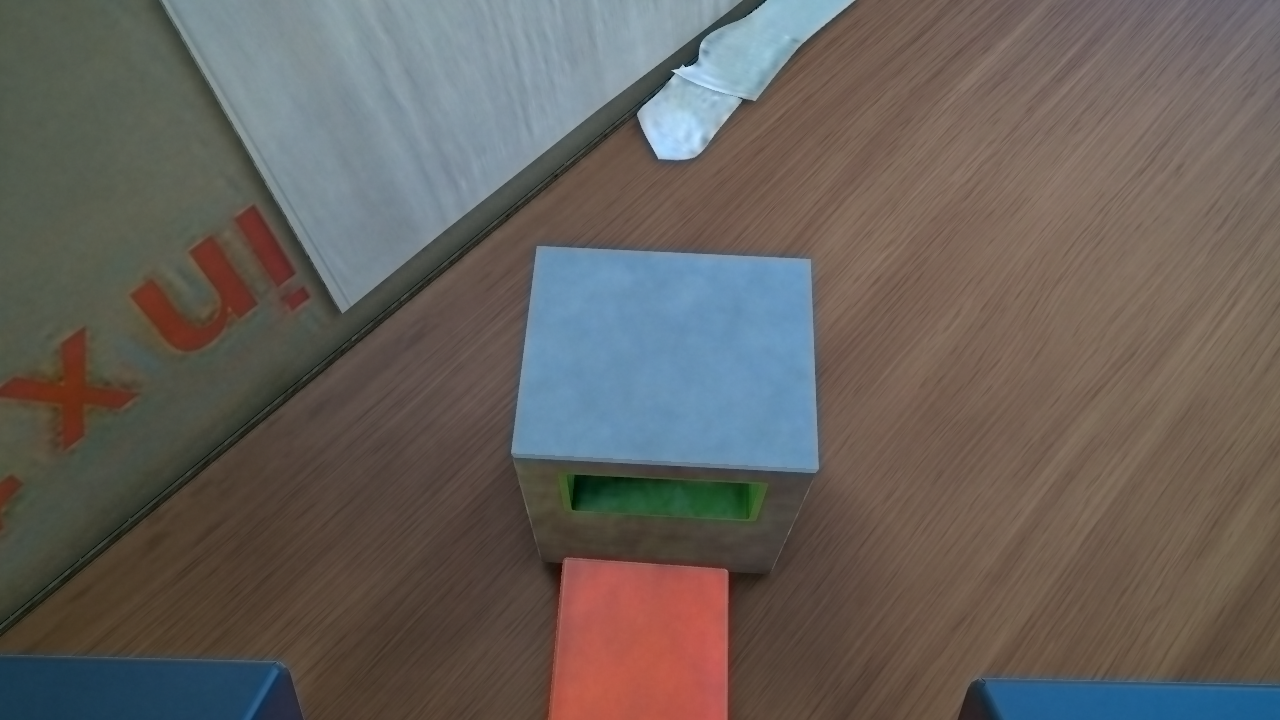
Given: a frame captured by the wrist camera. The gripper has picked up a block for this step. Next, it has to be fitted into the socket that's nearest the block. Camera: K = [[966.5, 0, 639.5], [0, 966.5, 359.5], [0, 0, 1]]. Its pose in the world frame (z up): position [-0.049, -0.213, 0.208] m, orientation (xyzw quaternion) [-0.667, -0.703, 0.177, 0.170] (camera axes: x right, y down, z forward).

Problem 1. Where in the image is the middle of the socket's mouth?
[661, 497]
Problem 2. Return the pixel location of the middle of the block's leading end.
[643, 573]
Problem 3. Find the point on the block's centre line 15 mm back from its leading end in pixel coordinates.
[639, 661]
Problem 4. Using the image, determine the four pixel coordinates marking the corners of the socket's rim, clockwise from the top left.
[565, 474], [760, 484], [748, 519], [571, 510]
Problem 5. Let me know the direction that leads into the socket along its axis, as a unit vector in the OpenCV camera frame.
[0.05, -0.88, 0.47]
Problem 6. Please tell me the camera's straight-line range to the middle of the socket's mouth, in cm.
17.5 cm
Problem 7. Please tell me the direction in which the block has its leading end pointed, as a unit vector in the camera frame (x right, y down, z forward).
[0.05, -0.87, 0.49]
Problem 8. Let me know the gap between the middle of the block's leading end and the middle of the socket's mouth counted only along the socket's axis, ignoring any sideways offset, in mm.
13.1
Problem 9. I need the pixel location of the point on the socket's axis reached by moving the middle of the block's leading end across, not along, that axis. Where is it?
[658, 569]
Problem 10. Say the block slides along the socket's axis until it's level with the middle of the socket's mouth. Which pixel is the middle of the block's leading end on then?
[646, 502]
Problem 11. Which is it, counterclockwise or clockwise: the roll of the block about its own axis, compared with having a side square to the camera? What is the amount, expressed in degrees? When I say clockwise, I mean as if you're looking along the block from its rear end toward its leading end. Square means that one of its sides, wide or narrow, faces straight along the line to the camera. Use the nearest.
4° clockwise
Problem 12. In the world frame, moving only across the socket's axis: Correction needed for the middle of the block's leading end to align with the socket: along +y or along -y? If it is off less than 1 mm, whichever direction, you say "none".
+y
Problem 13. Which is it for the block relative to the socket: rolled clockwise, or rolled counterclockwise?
Clockwise
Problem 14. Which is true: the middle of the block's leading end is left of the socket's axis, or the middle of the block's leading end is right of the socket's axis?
Left
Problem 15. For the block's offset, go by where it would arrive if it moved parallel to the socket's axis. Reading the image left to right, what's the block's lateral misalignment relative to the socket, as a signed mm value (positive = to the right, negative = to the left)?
-2.6 mm
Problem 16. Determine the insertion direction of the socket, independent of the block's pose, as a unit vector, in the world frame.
[-1.00, 0.00, 0.00]
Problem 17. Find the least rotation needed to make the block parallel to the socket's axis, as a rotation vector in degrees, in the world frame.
[0, 1, 0]
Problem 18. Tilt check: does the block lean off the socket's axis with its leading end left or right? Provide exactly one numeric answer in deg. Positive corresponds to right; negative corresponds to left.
0
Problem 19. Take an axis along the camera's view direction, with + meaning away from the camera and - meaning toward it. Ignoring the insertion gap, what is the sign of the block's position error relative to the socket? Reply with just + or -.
+
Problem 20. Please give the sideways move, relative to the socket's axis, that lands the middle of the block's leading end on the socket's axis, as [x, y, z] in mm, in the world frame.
[0.0, 2.6, 3.0]
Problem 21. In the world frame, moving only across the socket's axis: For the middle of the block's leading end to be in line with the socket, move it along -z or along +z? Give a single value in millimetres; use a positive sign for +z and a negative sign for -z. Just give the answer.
3.0
